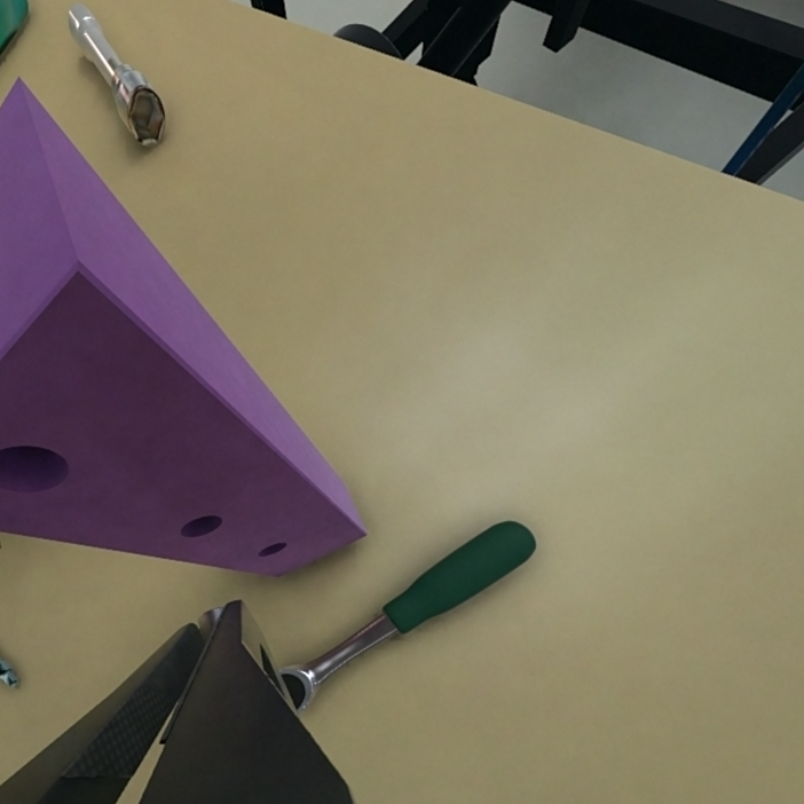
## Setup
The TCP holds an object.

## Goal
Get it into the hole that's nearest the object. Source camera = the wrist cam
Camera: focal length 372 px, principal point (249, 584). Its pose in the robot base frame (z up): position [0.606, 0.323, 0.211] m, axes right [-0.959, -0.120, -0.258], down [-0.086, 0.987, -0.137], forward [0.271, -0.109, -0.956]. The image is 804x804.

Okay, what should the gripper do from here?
Swing the object's rear end 2° right and 10° away from the camera, pivoting on its leading end. Shift the object 4.2 mm right and 3.5 mm toward the camera. Then slide it straight in.

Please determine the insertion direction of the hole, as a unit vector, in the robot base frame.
[0.46, -0.89, 0.00]

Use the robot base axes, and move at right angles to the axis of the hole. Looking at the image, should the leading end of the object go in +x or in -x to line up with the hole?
-x

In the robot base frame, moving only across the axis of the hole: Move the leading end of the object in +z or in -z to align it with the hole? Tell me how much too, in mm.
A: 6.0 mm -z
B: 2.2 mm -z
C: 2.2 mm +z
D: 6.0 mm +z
C

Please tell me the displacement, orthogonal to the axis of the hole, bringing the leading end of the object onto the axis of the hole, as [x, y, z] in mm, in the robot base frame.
[-4.5, -2.3, 2.2]

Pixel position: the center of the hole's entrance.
(201, 526)

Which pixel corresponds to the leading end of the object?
(216, 614)

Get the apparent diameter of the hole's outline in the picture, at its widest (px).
44 px

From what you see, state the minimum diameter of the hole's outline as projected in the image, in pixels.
18 px

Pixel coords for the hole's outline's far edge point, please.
(203, 534)

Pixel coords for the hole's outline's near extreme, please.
(198, 517)

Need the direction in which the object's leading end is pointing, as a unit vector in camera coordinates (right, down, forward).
[-0.29, -0.87, 0.38]

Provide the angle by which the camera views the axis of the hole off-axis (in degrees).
67°

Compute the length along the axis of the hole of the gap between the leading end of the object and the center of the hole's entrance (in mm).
26.2 mm

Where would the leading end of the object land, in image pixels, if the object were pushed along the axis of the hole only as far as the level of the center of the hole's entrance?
(189, 535)

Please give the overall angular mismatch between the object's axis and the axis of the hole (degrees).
10°
